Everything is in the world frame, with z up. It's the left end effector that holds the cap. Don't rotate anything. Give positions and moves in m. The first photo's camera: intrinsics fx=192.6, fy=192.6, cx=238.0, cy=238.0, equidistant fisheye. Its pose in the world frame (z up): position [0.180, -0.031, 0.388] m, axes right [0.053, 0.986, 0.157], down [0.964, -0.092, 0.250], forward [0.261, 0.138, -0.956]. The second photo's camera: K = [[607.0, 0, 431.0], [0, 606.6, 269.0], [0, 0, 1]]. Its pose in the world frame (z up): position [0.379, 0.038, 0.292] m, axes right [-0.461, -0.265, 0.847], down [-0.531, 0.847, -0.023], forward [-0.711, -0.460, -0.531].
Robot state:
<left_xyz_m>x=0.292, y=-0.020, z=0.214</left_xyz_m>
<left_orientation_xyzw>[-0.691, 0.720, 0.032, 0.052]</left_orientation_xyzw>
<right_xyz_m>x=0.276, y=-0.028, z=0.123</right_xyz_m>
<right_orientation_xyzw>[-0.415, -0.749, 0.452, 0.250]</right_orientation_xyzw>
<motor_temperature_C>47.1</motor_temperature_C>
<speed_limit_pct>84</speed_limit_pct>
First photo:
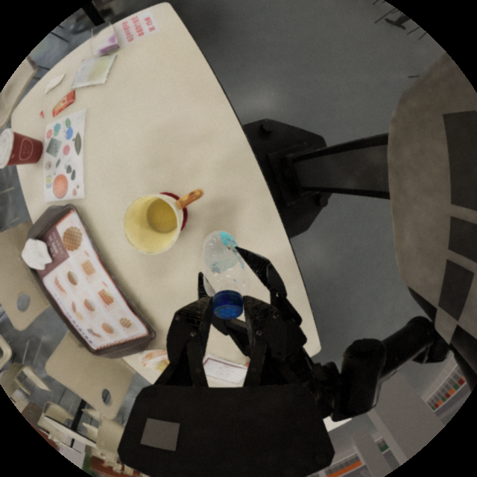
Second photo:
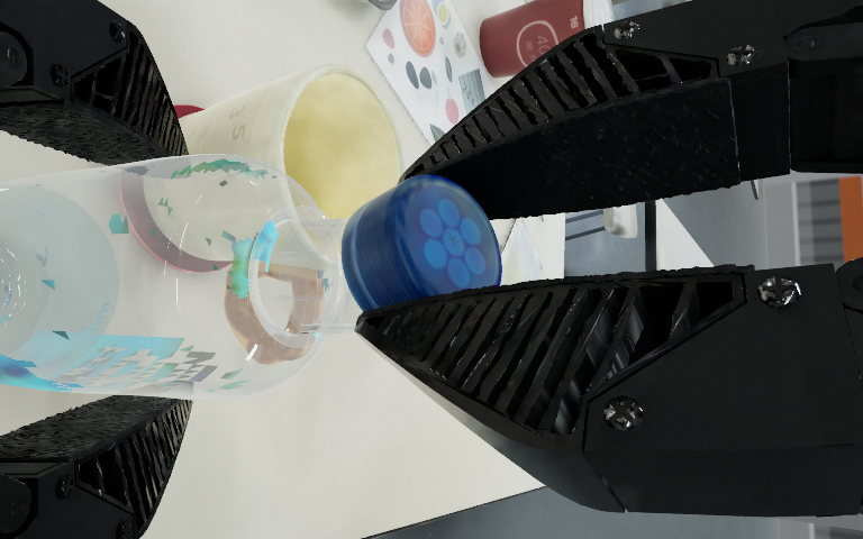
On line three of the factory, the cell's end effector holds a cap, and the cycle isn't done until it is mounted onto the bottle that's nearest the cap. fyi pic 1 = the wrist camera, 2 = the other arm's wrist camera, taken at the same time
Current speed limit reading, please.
84%

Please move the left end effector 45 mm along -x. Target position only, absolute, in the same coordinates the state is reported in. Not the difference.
x=0.247, y=-0.020, z=0.214
